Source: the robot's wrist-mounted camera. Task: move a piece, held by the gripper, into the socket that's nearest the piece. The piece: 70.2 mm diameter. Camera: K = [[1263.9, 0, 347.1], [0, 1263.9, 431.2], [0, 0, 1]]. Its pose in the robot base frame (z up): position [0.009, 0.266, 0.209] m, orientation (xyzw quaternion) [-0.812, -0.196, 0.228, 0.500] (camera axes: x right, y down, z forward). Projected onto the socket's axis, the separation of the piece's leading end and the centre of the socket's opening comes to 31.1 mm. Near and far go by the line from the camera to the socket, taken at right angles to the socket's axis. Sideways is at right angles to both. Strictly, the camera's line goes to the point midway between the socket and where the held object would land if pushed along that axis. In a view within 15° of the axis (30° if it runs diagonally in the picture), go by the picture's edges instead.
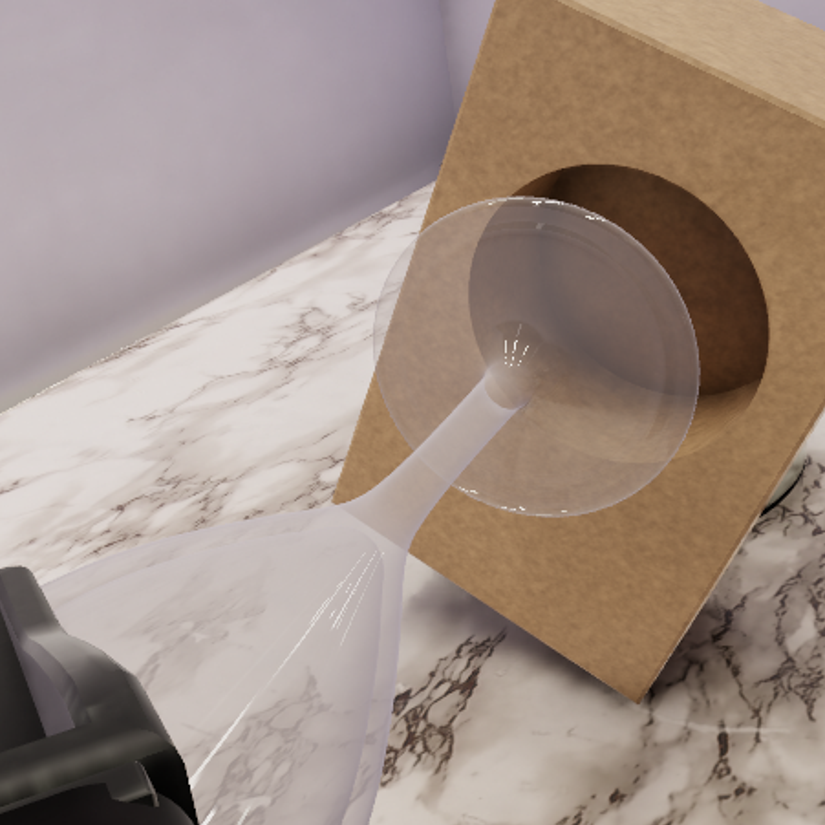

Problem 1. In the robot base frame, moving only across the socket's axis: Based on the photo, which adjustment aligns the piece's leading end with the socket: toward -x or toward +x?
+x
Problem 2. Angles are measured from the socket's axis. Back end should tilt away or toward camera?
away
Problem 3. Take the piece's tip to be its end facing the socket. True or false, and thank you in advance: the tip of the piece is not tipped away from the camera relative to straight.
False
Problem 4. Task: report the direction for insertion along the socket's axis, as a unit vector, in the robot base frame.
[0.00, 1.00, 0.00]
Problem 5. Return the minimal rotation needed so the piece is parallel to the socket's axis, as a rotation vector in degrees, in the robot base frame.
[3, 0, -9]
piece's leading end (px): (530, 360)
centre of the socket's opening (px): (609, 320)
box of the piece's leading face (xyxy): [378, 195, 700, 511]
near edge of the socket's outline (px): (722, 220)
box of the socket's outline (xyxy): [468, 164, 768, 462]
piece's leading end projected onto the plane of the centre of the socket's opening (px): (590, 308)
